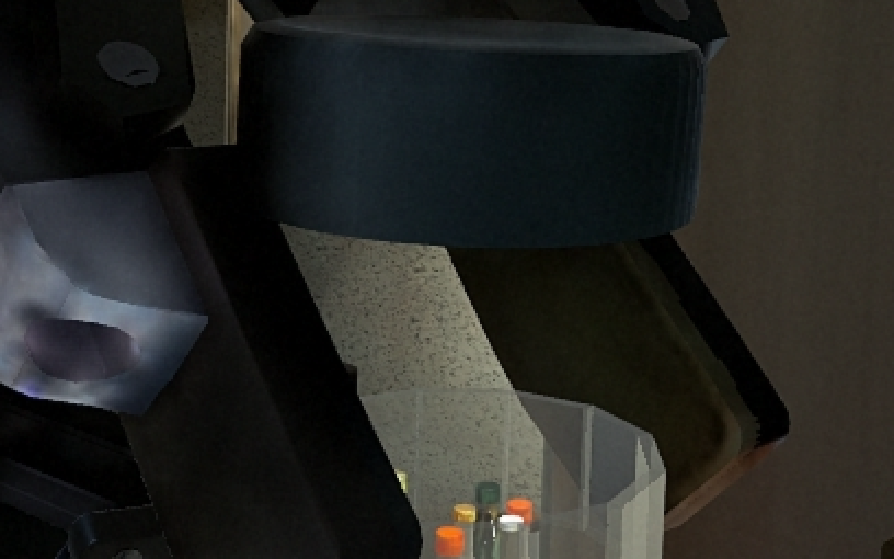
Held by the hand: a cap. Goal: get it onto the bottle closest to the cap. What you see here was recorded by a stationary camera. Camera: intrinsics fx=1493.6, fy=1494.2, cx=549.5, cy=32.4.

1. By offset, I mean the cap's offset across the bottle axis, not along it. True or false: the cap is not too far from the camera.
False
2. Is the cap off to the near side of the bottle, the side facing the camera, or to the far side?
far
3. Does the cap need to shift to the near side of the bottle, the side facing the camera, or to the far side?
near
